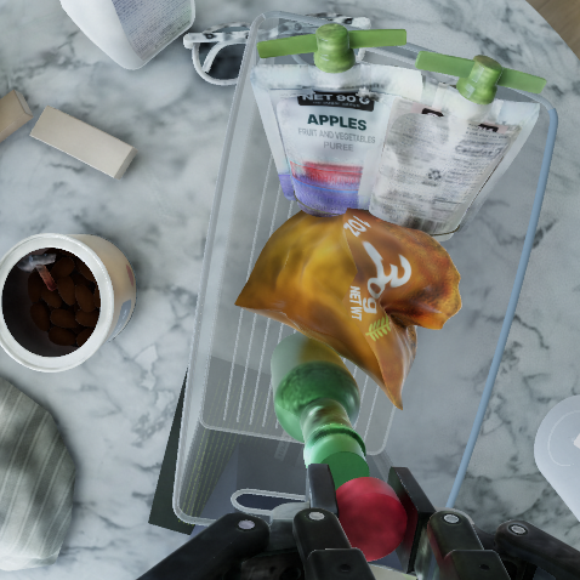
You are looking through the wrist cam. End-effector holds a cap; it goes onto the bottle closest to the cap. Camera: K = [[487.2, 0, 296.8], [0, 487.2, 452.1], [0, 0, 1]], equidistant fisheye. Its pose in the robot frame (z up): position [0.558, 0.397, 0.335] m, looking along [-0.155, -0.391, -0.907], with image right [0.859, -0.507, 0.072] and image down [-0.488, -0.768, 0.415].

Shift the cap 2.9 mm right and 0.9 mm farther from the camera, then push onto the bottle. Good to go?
Not yet. That move goes the wrong way. Tilt the cap's back end 4° farther from the camera, pivoting on its leading end. Move the cap 2.9 mm left and 0.9 mm farther from the camera. Then slide it straight on.

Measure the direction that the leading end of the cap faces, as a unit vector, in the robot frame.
[-0.03, -0.07, -1.00]

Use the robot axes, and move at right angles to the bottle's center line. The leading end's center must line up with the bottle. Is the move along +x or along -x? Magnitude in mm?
-x, 3.0 mm

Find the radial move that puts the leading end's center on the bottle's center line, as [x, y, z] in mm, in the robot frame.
[-3.0, -0.3, 0.0]

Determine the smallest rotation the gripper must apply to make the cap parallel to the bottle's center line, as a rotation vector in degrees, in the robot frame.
[4, -2, 0]
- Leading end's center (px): (362, 509)
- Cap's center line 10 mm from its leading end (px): (368, 524)
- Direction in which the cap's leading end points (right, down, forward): [-0.07, -0.34, 0.94]
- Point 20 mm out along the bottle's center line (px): (351, 503)
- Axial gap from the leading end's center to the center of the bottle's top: 27.4 mm
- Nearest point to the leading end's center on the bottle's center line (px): (355, 514)
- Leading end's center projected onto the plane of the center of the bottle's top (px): (349, 472)
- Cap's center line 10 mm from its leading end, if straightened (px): (368, 526)
